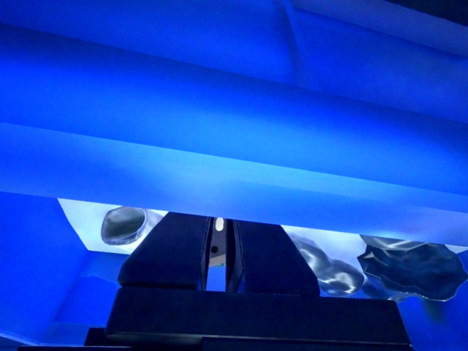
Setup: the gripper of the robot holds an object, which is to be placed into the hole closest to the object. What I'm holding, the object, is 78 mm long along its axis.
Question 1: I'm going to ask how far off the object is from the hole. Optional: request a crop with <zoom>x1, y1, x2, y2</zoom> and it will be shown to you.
<zoom>140, 180, 240, 280</zoom>
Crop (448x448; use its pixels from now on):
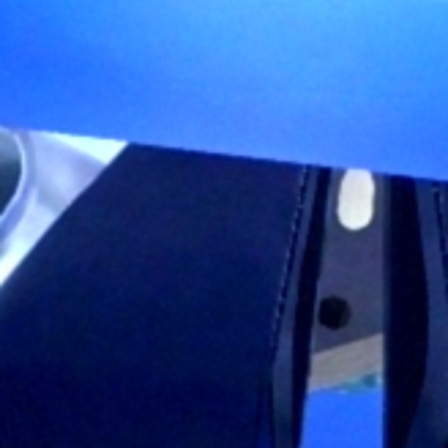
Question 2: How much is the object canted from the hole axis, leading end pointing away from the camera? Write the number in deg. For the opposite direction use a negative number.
-1
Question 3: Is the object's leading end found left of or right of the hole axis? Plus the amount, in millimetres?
left, 1.4 mm
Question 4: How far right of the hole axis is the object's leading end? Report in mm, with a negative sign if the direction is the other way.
-1.4
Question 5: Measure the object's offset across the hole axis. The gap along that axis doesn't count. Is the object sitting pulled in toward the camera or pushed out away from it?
Pushed out away from the camera, 1.5 mm.
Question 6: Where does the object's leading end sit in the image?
[353, 224]
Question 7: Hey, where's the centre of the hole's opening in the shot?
[333, 312]
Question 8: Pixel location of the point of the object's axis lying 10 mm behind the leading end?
[357, 187]
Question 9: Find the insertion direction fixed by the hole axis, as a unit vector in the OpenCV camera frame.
[-0.20, 0.62, 0.76]
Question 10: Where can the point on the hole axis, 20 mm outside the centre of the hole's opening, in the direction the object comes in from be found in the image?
[352, 259]
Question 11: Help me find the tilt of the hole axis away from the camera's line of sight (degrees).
24°
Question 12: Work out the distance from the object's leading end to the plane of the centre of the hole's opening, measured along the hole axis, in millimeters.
27.6 mm
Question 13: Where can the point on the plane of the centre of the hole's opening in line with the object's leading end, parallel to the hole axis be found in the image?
[328, 301]
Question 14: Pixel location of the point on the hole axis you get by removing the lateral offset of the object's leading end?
[360, 236]
